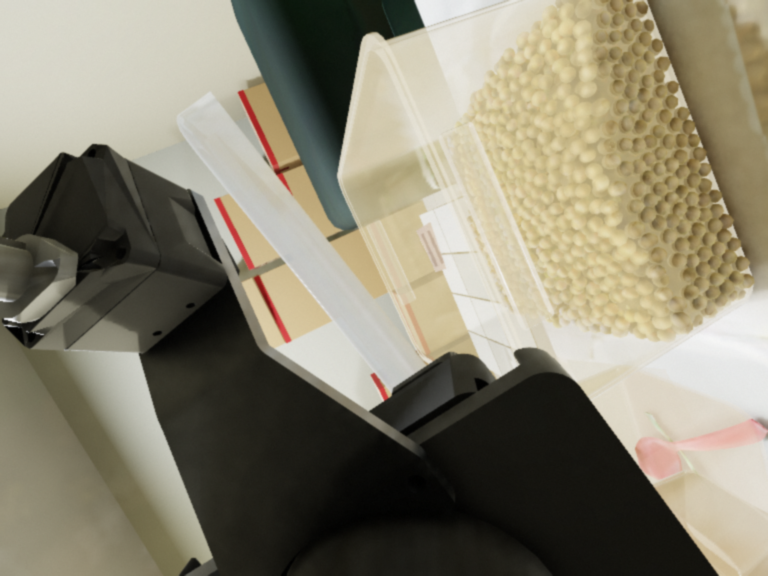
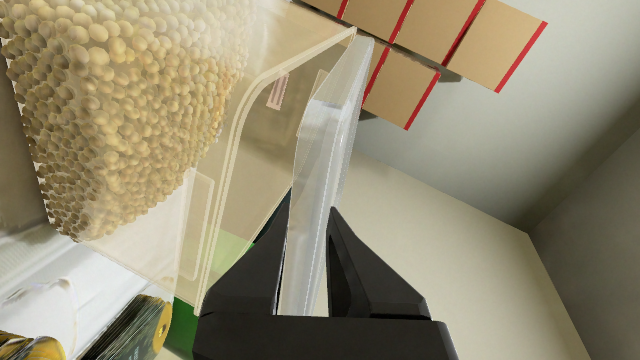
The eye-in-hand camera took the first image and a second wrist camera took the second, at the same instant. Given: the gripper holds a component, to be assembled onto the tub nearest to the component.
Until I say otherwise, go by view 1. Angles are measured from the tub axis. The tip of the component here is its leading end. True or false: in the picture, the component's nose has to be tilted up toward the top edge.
False

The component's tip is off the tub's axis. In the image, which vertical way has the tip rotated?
Up

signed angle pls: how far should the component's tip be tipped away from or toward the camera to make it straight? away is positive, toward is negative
+6°

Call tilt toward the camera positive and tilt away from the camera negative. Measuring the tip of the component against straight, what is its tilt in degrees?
+6°

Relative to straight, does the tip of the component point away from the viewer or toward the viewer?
toward

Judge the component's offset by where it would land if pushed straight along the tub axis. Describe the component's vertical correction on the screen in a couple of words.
Move it down
